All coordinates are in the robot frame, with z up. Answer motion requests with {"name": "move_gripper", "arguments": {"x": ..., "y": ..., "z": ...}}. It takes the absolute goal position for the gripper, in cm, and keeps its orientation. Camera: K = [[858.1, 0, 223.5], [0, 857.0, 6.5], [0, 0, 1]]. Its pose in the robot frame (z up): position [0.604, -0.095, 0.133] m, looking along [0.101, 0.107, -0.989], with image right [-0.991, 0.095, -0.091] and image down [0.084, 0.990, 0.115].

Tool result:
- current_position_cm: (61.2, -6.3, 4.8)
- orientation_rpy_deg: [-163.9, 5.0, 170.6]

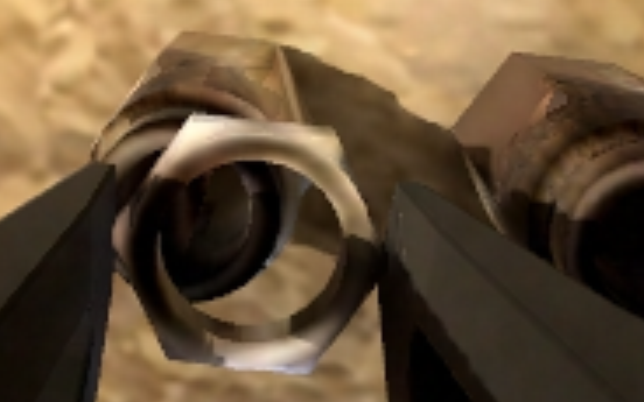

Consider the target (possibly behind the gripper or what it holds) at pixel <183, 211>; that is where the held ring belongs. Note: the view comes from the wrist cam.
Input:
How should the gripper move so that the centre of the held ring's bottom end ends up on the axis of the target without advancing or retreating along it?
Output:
{"name": "move_gripper", "arguments": {"x": 61.9, "y": -6.5, "z": 4.8}}

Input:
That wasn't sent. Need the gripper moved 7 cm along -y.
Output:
{"name": "move_gripper", "arguments": {"x": 61.2, "y": -13.3, "z": 4.8}}
